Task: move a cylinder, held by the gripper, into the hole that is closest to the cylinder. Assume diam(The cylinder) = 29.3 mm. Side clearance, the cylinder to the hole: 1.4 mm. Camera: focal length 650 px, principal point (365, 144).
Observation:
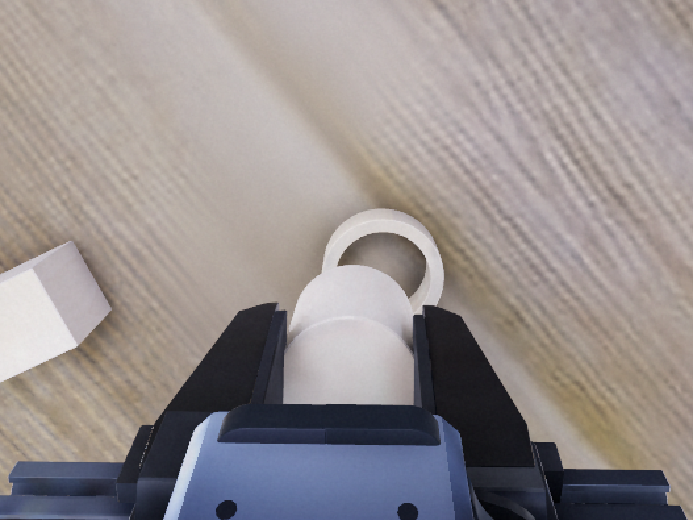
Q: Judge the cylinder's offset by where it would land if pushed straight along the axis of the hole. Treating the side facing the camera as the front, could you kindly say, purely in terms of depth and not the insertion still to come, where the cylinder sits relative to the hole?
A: In front of it

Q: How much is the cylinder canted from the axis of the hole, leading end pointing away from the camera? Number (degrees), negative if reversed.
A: 0

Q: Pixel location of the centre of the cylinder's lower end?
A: (353, 321)

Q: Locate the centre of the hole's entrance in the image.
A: (382, 278)

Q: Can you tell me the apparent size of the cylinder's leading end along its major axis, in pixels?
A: 119

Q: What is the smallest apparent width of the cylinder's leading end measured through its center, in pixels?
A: 113

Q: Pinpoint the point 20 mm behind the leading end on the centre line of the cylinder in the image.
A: (350, 360)

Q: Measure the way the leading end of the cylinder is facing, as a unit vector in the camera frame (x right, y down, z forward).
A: [0.02, -0.15, 0.99]

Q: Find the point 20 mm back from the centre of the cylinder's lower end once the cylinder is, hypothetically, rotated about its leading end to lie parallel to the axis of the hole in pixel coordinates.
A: (352, 361)
